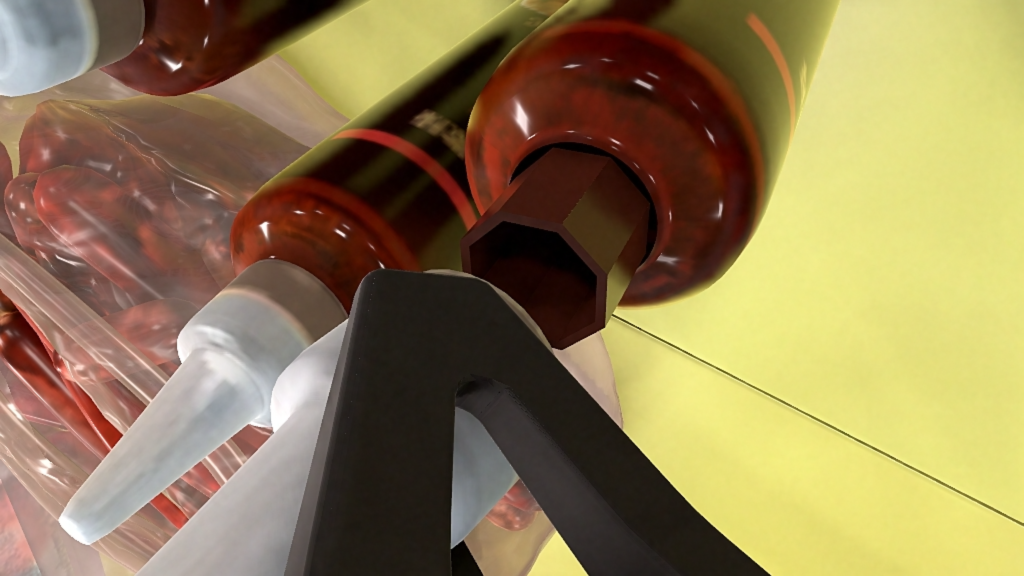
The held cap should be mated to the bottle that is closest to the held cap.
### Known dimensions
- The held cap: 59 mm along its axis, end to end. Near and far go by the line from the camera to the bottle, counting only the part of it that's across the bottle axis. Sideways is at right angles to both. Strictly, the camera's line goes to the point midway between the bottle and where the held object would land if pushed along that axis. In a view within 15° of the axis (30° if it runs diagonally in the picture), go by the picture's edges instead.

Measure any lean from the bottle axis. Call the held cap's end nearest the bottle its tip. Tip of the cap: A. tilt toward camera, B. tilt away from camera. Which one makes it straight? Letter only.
A
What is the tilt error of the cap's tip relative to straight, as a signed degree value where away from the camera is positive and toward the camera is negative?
+5.2°
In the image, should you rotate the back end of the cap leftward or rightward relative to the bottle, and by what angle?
Rightward, 9.4°
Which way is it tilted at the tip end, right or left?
right
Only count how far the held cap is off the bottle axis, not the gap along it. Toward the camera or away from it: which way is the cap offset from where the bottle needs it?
Away
